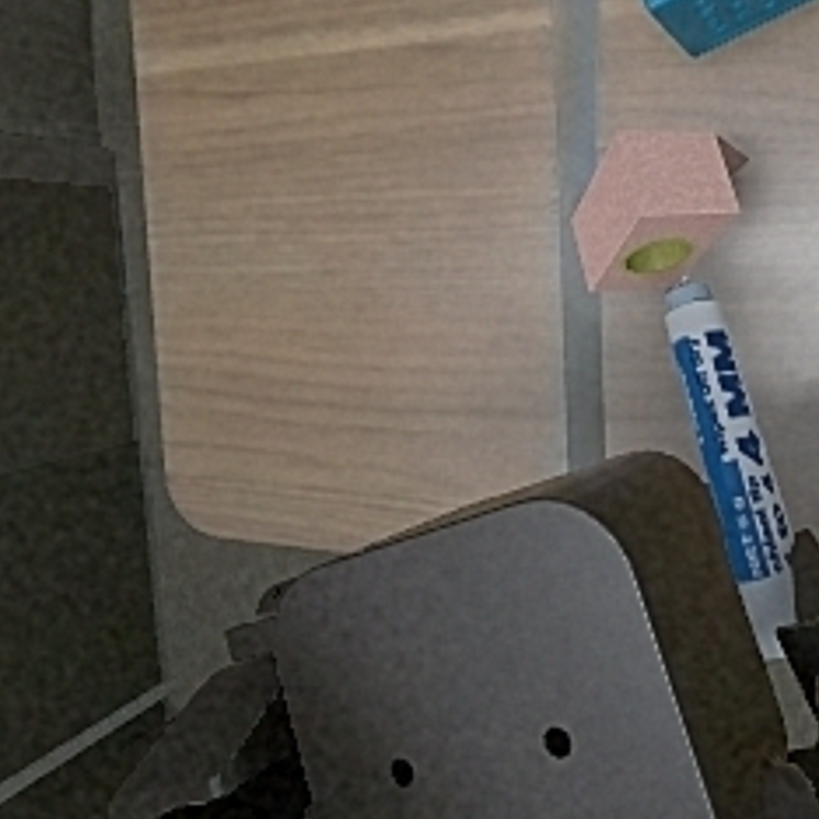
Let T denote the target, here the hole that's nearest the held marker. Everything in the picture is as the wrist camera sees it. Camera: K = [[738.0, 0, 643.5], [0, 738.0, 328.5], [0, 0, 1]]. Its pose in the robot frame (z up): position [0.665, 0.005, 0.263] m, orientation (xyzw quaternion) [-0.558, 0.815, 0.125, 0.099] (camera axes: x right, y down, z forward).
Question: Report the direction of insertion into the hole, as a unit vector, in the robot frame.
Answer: [0.95, 0.00, -0.32]
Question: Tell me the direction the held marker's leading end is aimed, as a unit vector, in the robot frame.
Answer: [0.95, 0.00, -0.31]
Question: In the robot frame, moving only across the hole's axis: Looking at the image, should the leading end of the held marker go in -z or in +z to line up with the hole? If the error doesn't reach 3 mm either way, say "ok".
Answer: +z
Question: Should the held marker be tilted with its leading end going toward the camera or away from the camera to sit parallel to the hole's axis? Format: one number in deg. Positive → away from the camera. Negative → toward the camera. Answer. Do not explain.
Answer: 0
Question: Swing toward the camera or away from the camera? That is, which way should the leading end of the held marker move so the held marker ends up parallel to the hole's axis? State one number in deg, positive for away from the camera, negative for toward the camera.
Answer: 0
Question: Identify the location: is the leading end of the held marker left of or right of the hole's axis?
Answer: right
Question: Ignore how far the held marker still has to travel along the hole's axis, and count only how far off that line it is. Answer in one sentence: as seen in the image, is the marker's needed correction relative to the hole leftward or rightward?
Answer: Its needed correction is leftward.
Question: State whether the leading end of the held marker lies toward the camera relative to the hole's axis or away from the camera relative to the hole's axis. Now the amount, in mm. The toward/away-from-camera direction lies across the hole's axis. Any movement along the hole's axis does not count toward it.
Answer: Unclear from this view: probably between 6 mm away and 16 mm away. A closer look or another angle would help.
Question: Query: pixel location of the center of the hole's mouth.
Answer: [656, 257]
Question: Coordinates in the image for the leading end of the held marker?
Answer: [683, 281]
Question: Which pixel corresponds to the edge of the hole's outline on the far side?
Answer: [660, 269]
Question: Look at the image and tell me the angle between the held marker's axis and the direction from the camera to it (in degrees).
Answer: 69°
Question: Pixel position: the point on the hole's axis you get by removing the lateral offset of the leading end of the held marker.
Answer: [660, 271]
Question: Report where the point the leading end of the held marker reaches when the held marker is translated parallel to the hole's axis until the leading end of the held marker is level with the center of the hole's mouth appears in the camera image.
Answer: [680, 268]
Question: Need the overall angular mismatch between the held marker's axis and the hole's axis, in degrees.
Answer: 0°
